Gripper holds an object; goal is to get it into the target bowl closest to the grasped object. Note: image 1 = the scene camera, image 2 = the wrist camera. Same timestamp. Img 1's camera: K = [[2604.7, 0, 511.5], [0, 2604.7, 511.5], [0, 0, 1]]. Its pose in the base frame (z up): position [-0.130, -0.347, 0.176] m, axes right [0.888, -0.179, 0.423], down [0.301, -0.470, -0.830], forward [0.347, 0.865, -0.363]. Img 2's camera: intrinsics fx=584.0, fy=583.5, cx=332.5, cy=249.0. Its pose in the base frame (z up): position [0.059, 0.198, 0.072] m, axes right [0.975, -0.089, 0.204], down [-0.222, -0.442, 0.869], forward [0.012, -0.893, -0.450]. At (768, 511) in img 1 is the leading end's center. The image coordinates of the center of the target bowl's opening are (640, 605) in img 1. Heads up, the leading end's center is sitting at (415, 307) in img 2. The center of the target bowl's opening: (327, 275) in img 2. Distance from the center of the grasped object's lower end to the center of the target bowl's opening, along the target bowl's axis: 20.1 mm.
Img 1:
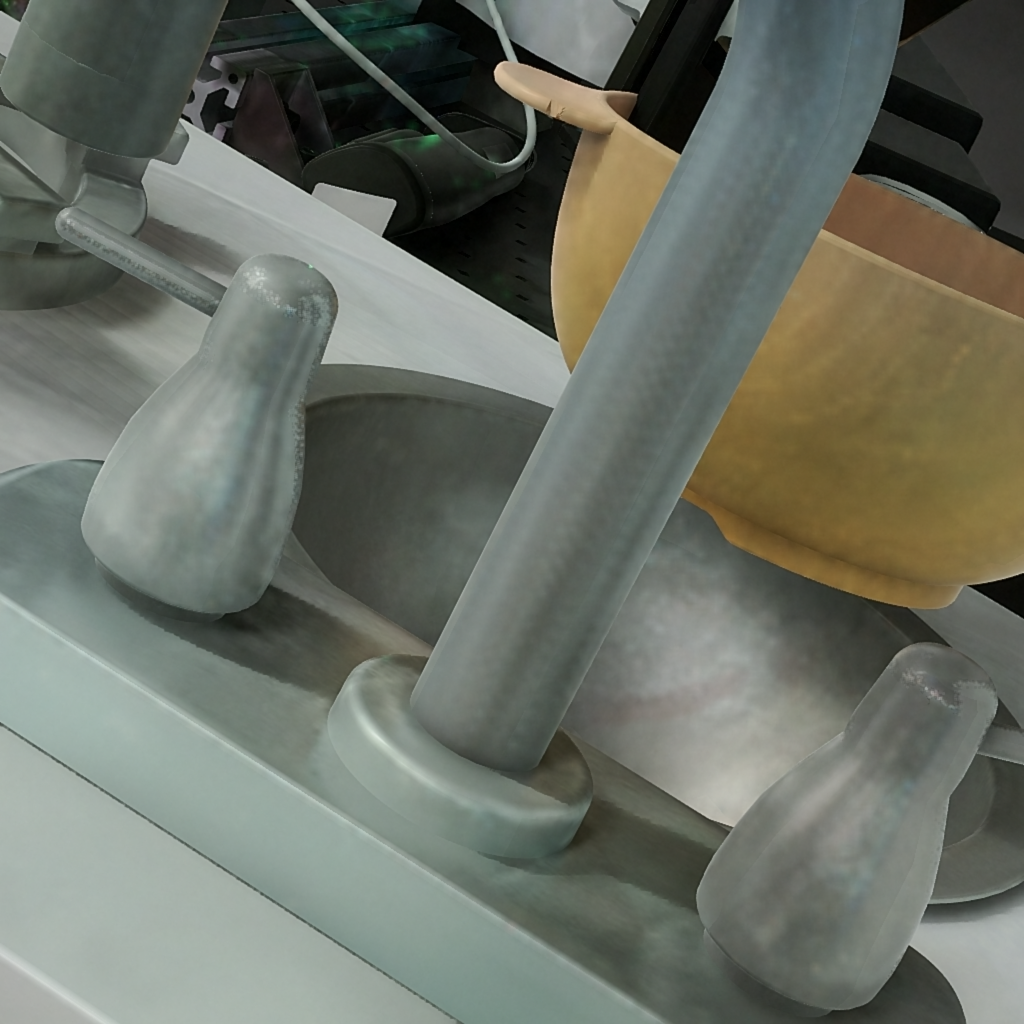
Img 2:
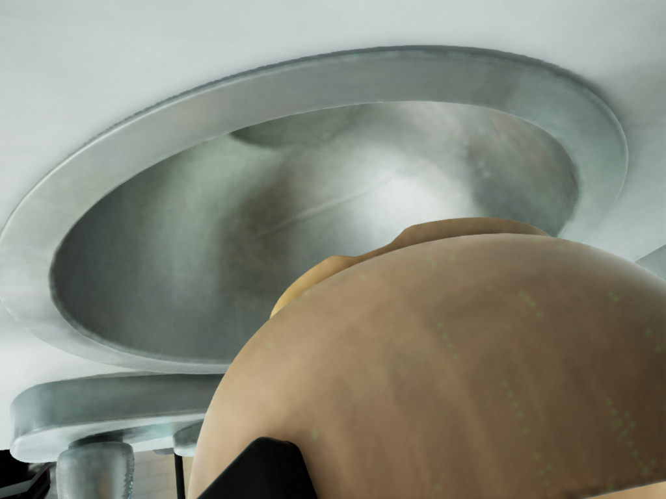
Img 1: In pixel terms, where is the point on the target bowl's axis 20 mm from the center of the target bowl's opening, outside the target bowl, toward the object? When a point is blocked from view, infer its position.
(690, 512)
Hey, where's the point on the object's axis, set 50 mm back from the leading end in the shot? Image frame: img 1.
(886, 265)
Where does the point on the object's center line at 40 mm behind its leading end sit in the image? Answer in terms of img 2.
(465, 468)
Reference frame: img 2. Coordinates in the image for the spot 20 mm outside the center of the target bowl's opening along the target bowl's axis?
(342, 340)
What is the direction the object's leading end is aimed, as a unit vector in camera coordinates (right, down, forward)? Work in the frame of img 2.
[-0.19, -0.81, 0.55]
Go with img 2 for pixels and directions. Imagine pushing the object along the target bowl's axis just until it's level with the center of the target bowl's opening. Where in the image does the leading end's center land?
(395, 238)
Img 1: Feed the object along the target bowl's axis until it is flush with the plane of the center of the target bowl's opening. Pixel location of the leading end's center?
(718, 600)
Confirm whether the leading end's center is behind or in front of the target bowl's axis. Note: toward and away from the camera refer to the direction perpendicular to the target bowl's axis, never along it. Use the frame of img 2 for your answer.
In front
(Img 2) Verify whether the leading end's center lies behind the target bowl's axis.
No
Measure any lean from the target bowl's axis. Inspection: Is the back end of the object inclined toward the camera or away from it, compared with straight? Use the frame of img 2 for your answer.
The back end is inclined 7° toward the camera.
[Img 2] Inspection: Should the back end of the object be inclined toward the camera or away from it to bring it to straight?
The back end should be inclined 7° away from the camera.
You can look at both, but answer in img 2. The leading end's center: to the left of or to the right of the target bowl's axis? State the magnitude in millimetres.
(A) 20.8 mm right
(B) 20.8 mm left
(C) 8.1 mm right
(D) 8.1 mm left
A
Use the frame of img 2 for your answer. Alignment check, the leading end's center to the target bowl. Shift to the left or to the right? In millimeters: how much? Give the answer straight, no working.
Left, 20.8 mm
